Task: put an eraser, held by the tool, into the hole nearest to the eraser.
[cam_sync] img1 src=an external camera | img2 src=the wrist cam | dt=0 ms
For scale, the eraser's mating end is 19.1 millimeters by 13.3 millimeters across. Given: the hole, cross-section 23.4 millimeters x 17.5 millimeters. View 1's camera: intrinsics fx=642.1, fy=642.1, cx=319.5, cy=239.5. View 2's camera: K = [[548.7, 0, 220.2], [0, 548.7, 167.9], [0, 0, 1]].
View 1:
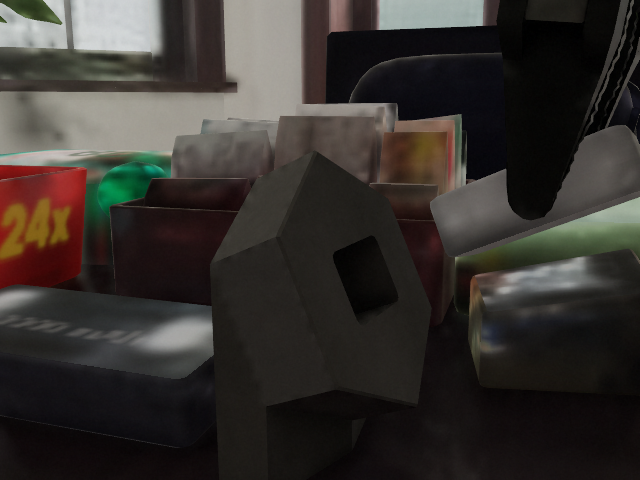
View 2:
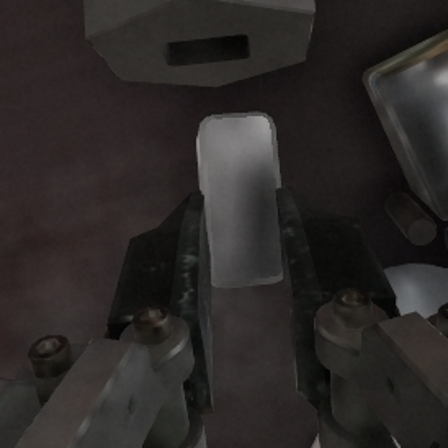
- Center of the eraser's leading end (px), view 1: x=447, y=230
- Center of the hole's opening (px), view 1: x=367, y=278
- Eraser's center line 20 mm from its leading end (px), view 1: x=533, y=198
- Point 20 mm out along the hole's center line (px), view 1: x=444, y=251
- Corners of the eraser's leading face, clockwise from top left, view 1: x=423, y=201, x=451, y=203, x=470, y=256, x=443, y=260
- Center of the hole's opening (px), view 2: x=206, y=51
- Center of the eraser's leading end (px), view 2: x=233, y=118
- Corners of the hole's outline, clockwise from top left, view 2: x=157, y=43, x=248, y=33, x=250, y=58, x=169, y=67
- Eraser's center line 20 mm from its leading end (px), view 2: x=240, y=196
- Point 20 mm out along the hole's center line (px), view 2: x=212, y=123
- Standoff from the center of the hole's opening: 20.3 mm
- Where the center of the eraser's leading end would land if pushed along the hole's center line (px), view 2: x=226, y=43
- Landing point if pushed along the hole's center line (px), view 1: x=372, y=257

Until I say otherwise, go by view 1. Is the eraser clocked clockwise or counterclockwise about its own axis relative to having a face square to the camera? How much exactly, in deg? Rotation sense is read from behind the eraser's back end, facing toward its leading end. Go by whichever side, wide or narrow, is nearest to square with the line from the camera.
6.8° clockwise

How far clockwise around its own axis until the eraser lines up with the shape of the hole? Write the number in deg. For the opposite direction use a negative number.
-10.1

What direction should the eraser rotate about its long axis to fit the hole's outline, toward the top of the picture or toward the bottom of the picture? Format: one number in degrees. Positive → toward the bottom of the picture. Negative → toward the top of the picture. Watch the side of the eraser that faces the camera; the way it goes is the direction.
10.1

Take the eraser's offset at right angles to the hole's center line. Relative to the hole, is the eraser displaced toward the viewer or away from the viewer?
Away from the viewer

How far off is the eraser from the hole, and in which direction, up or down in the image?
4.3 mm up

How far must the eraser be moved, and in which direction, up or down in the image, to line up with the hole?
4.3 mm down

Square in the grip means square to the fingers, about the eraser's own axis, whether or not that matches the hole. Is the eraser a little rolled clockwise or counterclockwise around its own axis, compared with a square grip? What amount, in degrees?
7.7° clockwise

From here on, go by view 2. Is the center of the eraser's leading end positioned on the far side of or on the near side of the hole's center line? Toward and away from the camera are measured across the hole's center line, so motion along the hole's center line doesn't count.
Near side
